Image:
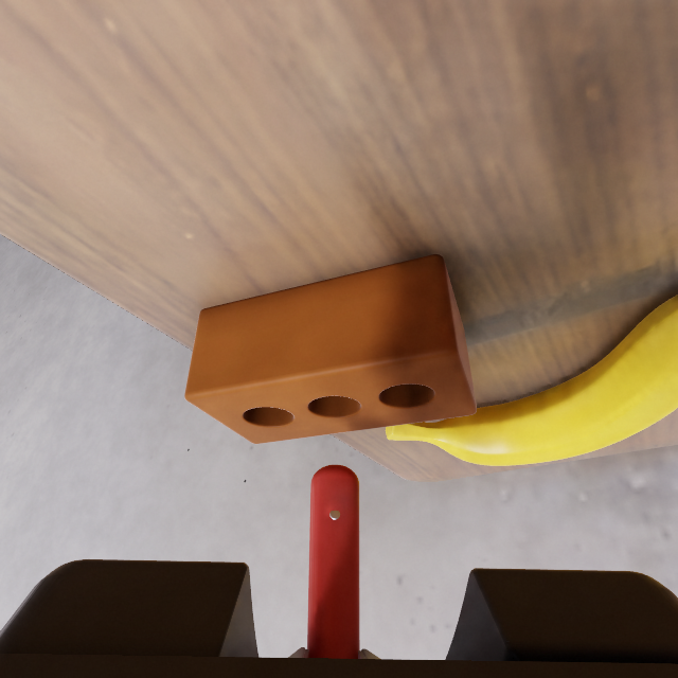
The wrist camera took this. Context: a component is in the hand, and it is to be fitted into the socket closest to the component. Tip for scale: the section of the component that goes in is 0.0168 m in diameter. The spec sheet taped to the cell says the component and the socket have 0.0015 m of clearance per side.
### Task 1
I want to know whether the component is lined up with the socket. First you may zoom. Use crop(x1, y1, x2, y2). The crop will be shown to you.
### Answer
crop(190, 318, 550, 678)
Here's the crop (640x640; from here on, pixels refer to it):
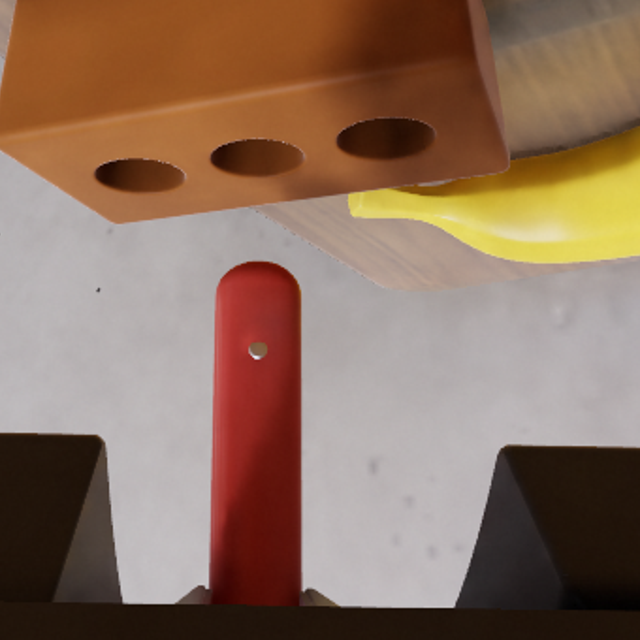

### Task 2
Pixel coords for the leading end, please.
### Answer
(258,266)

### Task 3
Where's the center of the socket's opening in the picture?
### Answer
(257,159)

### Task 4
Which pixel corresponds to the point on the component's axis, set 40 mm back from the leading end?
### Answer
(256,490)

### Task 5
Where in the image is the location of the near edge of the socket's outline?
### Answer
(257,139)

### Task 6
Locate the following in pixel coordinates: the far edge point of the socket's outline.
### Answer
(257,177)

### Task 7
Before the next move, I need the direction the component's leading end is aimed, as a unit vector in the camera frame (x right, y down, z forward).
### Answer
[0.01, -0.79, 0.61]

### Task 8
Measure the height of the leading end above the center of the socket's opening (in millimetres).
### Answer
23.1 mm

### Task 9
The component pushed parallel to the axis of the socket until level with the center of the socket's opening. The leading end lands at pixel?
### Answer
(257,159)

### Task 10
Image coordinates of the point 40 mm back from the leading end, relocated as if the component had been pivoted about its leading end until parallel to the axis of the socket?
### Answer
(260,493)

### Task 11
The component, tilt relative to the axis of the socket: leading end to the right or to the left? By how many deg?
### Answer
right, 1°

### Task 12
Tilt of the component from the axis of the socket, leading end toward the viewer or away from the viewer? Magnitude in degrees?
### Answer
away, 6°

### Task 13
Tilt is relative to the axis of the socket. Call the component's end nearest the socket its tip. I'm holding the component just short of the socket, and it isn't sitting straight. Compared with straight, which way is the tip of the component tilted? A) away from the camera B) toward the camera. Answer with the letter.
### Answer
A
